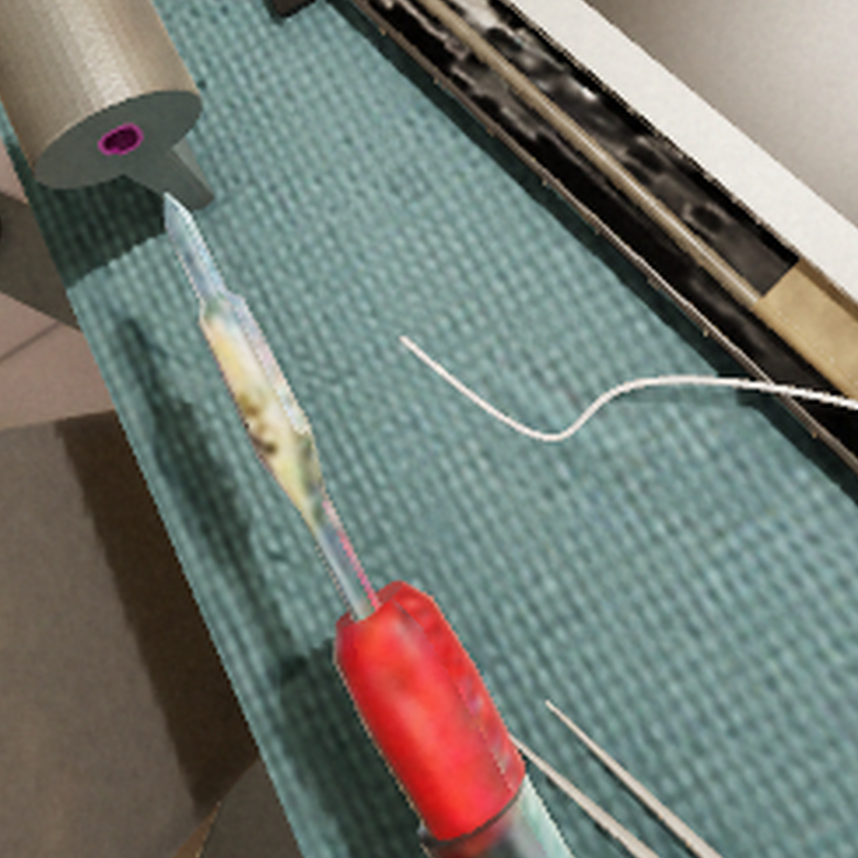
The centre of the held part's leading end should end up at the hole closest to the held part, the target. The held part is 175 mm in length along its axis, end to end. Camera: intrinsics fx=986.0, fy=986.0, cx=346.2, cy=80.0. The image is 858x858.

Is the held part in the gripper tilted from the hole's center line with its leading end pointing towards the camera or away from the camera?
towards
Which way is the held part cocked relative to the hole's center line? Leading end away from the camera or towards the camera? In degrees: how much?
towards, 6 degrees
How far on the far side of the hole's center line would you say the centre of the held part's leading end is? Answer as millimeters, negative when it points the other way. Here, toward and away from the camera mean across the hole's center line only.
4
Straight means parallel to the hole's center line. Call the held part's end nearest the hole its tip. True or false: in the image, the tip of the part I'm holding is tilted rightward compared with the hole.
False
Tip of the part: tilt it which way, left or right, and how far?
4° to the right
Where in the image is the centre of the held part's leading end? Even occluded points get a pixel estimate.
(164, 194)
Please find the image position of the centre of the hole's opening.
(121, 140)
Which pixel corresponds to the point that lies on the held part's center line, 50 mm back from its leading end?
(316, 460)
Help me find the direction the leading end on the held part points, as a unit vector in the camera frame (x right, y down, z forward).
[-0.53, -0.82, 0.22]
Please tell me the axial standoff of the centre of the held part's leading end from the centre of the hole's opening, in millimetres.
11 mm
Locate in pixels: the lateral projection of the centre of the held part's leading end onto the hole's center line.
(147, 194)
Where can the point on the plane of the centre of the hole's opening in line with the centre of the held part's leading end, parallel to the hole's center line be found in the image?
(138, 142)
